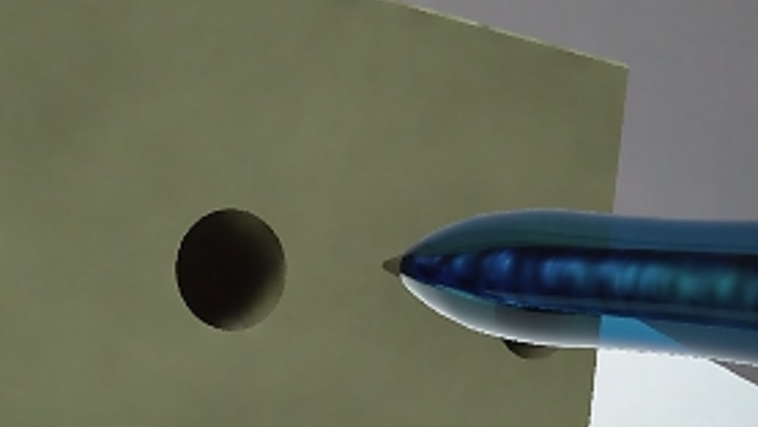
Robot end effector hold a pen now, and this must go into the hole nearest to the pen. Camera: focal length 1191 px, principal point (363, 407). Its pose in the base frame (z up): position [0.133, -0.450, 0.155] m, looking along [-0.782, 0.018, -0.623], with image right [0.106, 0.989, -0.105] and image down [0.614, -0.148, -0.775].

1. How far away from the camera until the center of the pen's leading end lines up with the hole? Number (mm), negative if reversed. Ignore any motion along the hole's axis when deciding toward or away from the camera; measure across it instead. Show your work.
Leading end at (383, 264), hole at (232, 270)
Gap along the axis ≈ 27.3 mm
Pushed straight in, it lands at (245, 265)
Its miss has a component of 13.2 px further from the camera
Scale that way ≈ 8.61 px/mm
Offset = 13.2 / 8.61 = 1.5 mm
Answer: -1.5

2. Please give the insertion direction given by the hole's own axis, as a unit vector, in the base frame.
[-0.78, -0.48, -0.40]

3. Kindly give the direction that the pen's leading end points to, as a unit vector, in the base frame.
[-0.79, -0.50, -0.35]

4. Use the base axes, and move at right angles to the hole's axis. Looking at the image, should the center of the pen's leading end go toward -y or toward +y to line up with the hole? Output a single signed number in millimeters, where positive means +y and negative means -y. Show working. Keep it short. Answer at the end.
Move toward the bottom of the picture ≈ 0.5 mm, along [0.52, -0.14, -0.84]
Move further from the camera ≈ -1.5 mm, along [-0.35, 0.86, -0.36]
y: 0.5 × -0.14 + -1.5 × 0.86 = -1.4 mm
Answer: -1.4

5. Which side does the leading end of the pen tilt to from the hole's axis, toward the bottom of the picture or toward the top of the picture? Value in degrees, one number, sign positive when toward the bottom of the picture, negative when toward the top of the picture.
-3

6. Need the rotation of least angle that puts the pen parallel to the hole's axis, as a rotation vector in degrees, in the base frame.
[2, -2, 0]
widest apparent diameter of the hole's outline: 122 px
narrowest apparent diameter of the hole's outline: 110 px
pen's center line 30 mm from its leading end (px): (637, 283)
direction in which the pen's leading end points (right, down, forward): [-0.54, -0.14, 0.83]
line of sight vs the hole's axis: 25 degrees
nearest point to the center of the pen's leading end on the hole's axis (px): (368, 270)
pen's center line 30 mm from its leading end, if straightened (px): (629, 263)
